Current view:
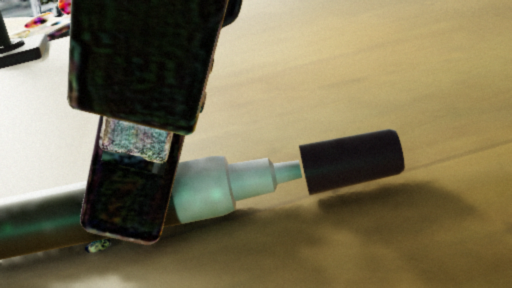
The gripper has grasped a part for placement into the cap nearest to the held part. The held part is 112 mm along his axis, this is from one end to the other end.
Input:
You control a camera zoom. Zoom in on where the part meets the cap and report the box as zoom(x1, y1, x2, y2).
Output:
zoom(190, 130, 310, 250)
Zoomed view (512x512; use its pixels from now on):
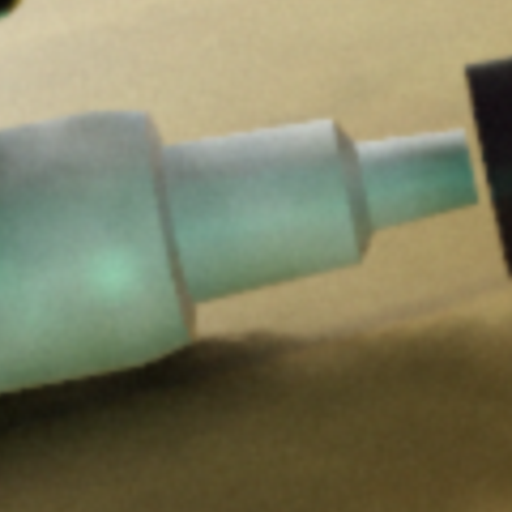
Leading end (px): [471, 166]
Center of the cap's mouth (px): [486, 172]
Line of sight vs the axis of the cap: 89°
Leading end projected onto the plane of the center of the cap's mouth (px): [484, 163]
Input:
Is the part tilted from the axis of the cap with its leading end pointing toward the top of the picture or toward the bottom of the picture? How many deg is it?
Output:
0°
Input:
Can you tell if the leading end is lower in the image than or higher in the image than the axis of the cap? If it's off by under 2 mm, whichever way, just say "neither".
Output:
neither
